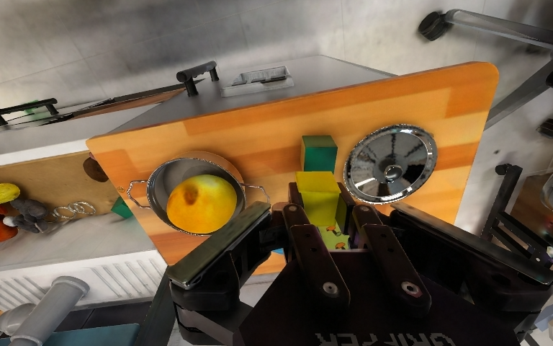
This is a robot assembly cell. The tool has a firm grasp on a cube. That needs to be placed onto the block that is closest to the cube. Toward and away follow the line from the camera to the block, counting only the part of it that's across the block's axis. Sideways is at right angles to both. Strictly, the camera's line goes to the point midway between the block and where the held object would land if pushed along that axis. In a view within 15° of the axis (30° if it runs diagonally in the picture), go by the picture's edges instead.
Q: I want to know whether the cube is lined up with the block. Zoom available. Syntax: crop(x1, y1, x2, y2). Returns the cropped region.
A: crop(240, 130, 350, 240)
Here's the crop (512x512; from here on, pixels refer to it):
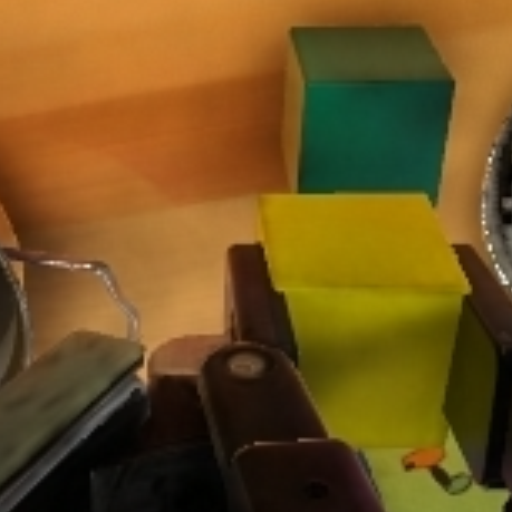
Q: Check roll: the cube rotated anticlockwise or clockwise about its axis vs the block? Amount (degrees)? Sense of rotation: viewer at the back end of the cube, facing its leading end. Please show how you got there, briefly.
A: Across its leading end, its midline runs from (253, 270) to (417, 268)
Matched to the block, that would run from (253, 269) to (417, 268)
So it's rolled about 0°
So: 0°
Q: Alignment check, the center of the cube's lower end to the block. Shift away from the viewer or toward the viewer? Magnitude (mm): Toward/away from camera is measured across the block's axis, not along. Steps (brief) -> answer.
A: Leading end at (335, 269), block at (373, 149)
Gap along the axis ≈ 31.5 mm
Pushed straight on, it lands at (311, 179)
Its miss has a component of 9.8 px away from the viewer
Scale that way ≈ 4.31 px/mm
Offset = 9.8 / 4.31 = 2.3 mm
So: toward, 2.3 mm
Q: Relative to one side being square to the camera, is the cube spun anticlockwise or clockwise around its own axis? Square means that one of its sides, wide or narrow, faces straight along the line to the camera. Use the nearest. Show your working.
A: Across its leading end, its midline runs from (253, 270) to (417, 268)
Square to the camera, that would run from (256, 289) to (416, 248)
So it's rolled about 17° clockwise
So: clockwise
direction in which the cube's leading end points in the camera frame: [-0.01, -0.49, 0.87]
